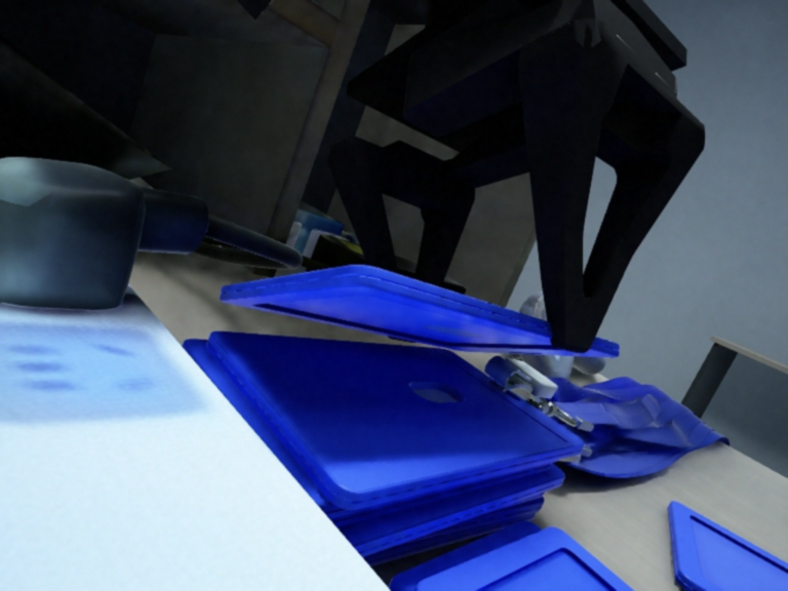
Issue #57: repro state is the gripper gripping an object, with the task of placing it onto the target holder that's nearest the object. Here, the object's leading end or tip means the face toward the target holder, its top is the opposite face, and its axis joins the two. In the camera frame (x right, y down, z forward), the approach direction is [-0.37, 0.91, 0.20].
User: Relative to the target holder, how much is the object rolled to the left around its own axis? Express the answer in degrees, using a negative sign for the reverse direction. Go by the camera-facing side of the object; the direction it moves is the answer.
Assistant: 7

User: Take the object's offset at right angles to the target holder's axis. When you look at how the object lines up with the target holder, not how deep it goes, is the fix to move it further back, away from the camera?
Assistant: No

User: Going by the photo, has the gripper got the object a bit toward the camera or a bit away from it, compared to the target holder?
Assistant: A bit away from the camera, 3 mm.

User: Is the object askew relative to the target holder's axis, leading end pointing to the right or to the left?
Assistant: right

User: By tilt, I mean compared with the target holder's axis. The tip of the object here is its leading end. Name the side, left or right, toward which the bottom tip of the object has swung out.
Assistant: right

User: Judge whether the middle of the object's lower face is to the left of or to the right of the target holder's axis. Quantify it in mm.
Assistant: left, 4 mm

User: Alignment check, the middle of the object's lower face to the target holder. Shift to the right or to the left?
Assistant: right

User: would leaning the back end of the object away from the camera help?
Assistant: no

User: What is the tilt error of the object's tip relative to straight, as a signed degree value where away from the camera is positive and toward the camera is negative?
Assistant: -20°
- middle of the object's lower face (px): [431, 331]
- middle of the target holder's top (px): [418, 392]
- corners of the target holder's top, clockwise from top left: [203, 328], [447, 347], [591, 443], [347, 498]
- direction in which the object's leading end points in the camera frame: [-0.12, 0.98, -0.17]
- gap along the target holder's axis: 19 mm
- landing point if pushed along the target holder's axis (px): [408, 384]
